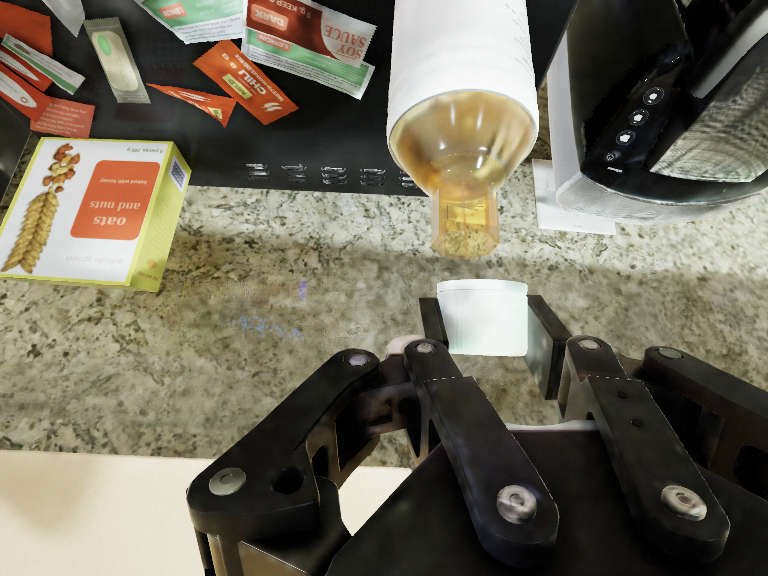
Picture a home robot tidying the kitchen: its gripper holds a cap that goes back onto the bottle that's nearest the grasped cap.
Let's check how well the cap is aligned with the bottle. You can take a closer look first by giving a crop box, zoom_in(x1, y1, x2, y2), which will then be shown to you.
zoom_in(320, 160, 560, 400)
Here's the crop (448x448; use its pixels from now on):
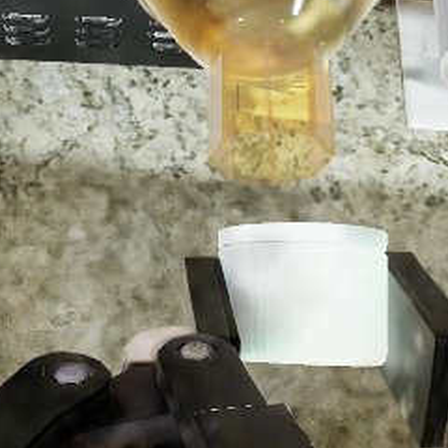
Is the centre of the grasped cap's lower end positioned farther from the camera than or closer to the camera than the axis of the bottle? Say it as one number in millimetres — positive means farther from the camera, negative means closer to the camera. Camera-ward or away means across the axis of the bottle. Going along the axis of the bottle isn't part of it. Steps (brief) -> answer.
Leading end at [300, 233], bottle at [270, 158]
Gap along the axis ≈ 20.8 mm
Pushed straight on, it lands at [296, 139]
Its miss has a component of 17.9 px closer to the camera
Scale that way ≈ 2.34 px/mm
Offset = 17.9 / 2.34 = 7.6 mm
Answer: -7.6
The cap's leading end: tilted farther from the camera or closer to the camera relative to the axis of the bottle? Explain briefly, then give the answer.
If it were straight, the cap would be seen about 67° from end-on
It's seen about 82° from end-on
Its rear end leans 82 - 67 = 15° farther from the camera, so its leading end points closer to the camera
Answer: Closer
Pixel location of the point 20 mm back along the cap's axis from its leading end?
[298, 337]
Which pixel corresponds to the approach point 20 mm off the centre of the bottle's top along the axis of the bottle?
[273, 245]
